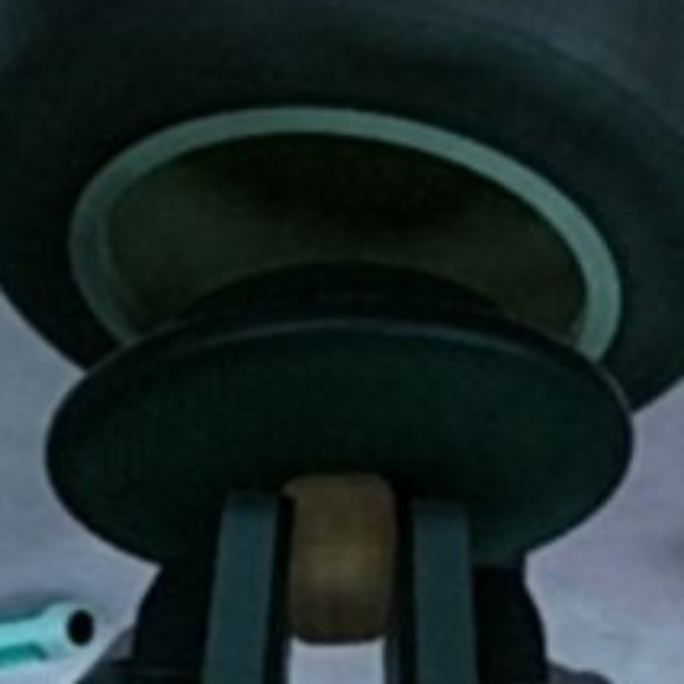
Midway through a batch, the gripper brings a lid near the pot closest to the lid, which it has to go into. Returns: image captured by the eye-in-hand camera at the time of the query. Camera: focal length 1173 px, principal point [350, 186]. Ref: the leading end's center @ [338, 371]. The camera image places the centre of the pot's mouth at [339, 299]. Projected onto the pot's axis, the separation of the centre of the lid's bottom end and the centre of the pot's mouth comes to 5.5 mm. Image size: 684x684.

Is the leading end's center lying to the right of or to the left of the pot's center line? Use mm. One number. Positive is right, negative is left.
+1.1

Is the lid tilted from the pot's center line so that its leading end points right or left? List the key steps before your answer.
Leading end at [338, 371]
20 mm back along its center line: [343, 544]
If it were straight, that would be at [313, 543]
The difference has a component of 30.1 px right
At about 9.97 px/mm, that's 30.1 / 9.97 = 3.0 mm
Its tail end leans asin(3.0 / 20) = 9° that way, so its leading end points left
So: left

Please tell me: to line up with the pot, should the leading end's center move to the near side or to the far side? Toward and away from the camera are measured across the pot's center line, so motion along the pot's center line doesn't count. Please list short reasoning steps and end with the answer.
Leading end at [338, 371], pot at [339, 299]
Gap along the axis ≈ 5.5 mm
Pushed straight in, it lands at [344, 330]
Its miss has a component of 29.6 px to the far side
Scale that way ≈ 4.91 px/mm
Offset = 29.6 / 4.91 = 6.0 mm
So: near side

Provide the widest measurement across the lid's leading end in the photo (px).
379 px

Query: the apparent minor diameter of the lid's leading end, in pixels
199 px

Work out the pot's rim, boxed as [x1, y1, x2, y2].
[98, 133, 589, 421]

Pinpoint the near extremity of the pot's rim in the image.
[362, 136]

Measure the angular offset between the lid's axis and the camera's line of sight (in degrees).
59 degrees

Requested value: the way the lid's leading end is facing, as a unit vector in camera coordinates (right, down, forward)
[-0.03, -0.77, 0.64]

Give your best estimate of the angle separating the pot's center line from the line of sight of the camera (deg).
56 degrees
